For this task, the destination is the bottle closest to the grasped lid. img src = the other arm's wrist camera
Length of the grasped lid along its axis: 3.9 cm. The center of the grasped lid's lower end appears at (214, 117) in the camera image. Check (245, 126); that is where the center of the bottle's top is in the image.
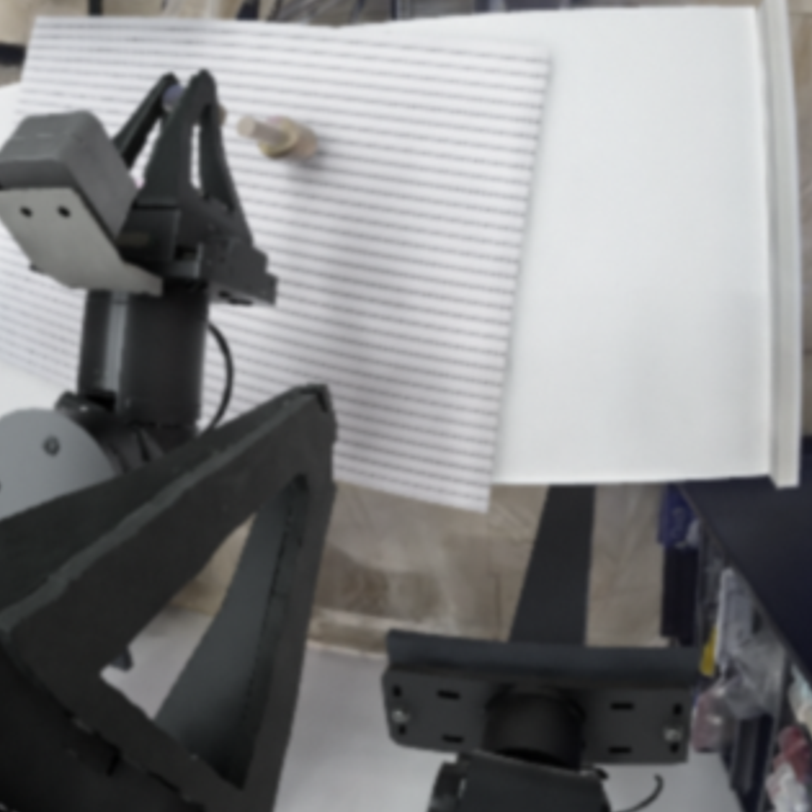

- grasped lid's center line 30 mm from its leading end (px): (183, 102)
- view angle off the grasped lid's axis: 35°
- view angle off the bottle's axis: 32°
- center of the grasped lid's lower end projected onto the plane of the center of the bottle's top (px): (245, 127)
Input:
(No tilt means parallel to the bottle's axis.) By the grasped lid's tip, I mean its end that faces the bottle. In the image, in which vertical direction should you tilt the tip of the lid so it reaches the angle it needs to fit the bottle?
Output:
Up
